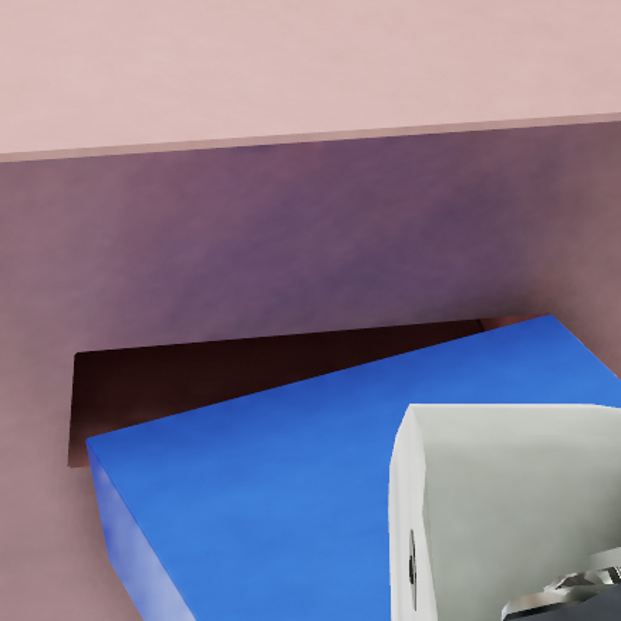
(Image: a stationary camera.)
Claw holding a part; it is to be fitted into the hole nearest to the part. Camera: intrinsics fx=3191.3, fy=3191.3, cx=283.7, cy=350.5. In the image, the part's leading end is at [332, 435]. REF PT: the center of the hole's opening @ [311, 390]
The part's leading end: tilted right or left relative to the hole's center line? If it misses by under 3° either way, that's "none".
Left
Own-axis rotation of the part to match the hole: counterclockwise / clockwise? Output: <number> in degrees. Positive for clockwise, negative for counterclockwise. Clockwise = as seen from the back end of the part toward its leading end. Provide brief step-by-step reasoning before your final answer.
Across its leading end, its midline runs from [96, 499] to [560, 373]
Matched to the hole, that would run from [92, 460] to [561, 412]
So it's rolled about 10° counterclockwise
Answer: 10
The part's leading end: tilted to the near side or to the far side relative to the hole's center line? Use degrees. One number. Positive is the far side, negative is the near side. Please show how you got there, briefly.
If it were straight, the part would be seen about 42° from end-on
It's seen about 29° from end-on
Its back end leans 42 - 29 = 13° to the near side, so its leading end points to the far side
Answer: 13
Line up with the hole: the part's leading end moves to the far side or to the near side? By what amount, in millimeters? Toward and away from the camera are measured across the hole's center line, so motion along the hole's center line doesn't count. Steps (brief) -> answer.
Leading end at [332, 435], hole at [311, 390]
Gap along the axis ≈ 7.1 mm
Pushed straight in, it lands at [313, 393]
Its miss has a component of 3.9 px to the far side
Scale that way ≈ 7.35 px/mm
Offset = 3.9 / 7.35 = 0.5 mm
Answer: 0.5 mm to the near side
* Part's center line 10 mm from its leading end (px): [362, 474]
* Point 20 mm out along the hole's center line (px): [365, 512]
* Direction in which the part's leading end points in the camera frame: [-0.29, -0.36, 0.89]
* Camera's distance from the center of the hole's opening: 32.8 cm
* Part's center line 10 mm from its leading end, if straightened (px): [359, 497]
